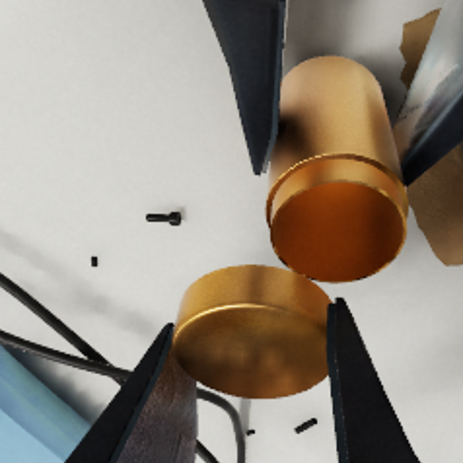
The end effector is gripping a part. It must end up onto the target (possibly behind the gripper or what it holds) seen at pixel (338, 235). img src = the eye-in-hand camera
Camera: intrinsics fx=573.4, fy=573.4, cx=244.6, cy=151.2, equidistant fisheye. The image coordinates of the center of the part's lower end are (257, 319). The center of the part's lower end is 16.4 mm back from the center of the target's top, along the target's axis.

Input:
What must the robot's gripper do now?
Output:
Move the part 17.1 mm right and 9.6 mm toward the camera. Then slide it straight on.

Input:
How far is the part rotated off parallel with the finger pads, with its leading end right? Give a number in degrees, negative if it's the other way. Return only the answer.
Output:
0

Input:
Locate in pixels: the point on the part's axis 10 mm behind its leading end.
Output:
(253, 357)

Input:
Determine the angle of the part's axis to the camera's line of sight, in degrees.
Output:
51°

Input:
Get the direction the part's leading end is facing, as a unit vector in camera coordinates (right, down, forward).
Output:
[0.09, -0.55, 0.83]

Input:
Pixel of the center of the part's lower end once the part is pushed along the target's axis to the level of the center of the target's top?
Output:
(262, 265)
